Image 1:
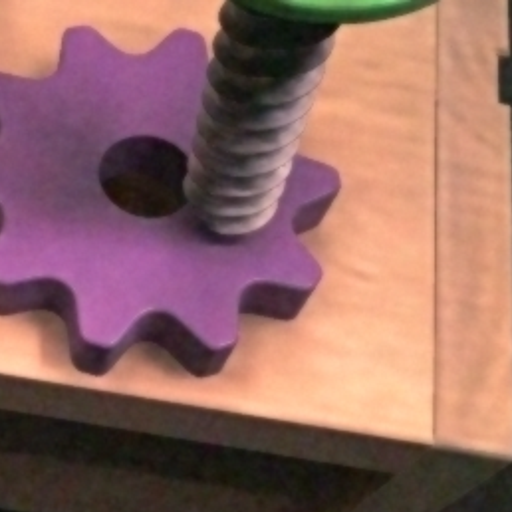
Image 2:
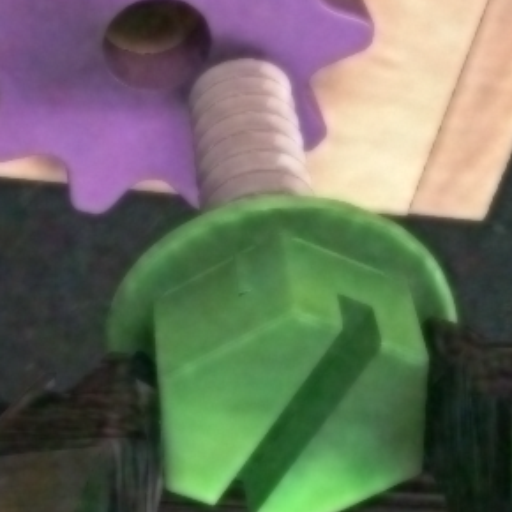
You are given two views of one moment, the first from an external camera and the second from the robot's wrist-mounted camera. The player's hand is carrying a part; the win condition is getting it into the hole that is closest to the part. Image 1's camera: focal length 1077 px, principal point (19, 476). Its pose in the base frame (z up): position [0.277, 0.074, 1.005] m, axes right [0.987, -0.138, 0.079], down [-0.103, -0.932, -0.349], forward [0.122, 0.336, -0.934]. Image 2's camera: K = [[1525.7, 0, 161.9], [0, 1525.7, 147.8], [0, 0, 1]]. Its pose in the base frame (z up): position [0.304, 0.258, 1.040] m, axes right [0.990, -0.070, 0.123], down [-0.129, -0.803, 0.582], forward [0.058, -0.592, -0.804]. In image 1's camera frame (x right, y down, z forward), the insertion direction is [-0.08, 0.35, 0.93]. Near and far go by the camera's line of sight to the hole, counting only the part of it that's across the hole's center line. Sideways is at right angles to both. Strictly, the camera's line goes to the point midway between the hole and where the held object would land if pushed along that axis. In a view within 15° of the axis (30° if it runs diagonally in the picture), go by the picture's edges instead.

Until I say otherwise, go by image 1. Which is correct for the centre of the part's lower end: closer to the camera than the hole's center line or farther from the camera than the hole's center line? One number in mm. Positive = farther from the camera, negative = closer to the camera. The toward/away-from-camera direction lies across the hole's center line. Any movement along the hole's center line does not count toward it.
-1.1

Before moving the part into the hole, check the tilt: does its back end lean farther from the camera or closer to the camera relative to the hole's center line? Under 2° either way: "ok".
ok
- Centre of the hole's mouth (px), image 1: (147, 175)
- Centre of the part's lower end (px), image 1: (234, 202)
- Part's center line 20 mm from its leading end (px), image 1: (265, 93)
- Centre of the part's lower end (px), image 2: (244, 91)
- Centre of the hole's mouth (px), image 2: (157, 45)
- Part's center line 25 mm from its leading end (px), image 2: (264, 209)
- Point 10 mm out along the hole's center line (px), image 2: (167, 90)
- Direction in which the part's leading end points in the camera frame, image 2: [-0.04, -0.55, 0.84]
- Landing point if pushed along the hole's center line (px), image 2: (241, 80)
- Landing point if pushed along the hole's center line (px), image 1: (229, 212)
